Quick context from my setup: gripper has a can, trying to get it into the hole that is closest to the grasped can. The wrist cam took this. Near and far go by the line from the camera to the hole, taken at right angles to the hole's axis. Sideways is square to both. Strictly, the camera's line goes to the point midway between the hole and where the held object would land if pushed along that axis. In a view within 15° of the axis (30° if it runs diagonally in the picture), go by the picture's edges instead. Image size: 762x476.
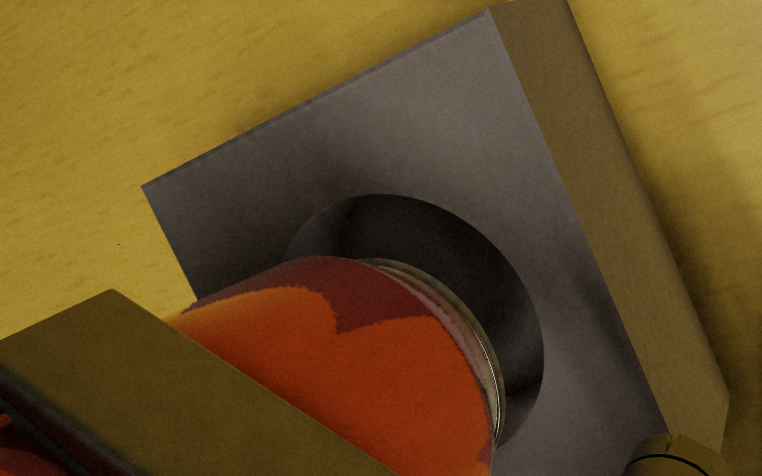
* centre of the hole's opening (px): [399, 335]
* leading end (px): [396, 374]
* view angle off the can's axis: 42.9°
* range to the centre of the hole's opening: 18.7 cm
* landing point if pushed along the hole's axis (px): [414, 353]
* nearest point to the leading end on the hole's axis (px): [379, 354]

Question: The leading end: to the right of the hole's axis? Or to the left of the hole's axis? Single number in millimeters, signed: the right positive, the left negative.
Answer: 5.4

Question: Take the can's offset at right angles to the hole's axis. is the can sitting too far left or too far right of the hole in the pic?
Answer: too far right

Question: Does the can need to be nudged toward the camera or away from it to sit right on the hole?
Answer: Toward it

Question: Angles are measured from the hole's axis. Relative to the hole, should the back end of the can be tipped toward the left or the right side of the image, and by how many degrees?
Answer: Toward the right side, 7.6 degrees

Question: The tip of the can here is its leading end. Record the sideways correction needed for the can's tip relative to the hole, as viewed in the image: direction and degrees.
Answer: Left, 7.6°
